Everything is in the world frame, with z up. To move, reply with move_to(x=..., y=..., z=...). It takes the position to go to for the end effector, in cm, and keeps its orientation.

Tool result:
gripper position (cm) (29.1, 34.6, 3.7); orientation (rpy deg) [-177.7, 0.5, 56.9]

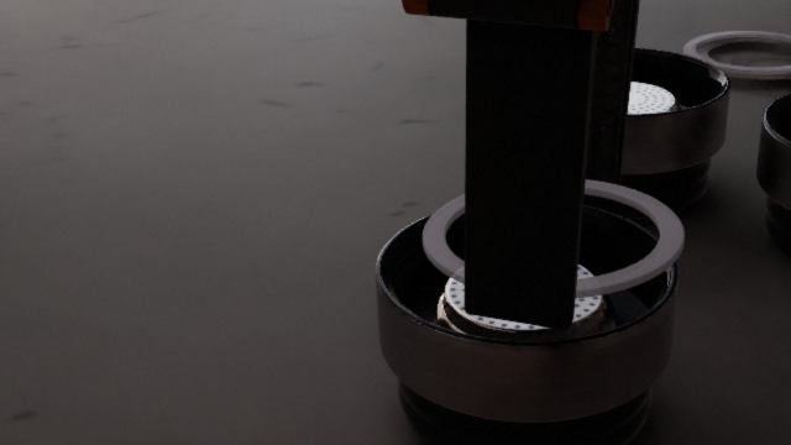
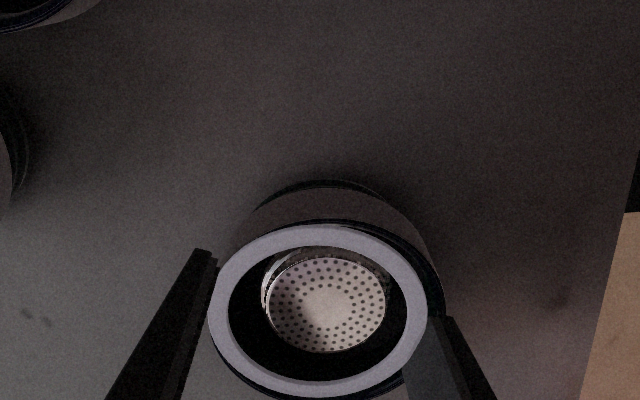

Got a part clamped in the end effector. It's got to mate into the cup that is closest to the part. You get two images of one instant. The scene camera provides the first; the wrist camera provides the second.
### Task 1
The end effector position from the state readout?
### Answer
(29.1, 34.6, 3.7)
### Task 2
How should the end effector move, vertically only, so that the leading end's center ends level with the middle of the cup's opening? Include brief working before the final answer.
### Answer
Now at (29.1, 34.6, 3.7)
Move by (0.0, 0.0, -0.5)
x: 29.1 + 0.0 = 29.1
y: 34.6 + 0.0 = 34.6
z: 3.7 - 0.5 = 3.2
Answer: move_to(x=29.1, y=34.6, z=3.2)
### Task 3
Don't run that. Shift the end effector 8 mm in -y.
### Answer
move_to(x=29.1, y=33.8, z=3.7)
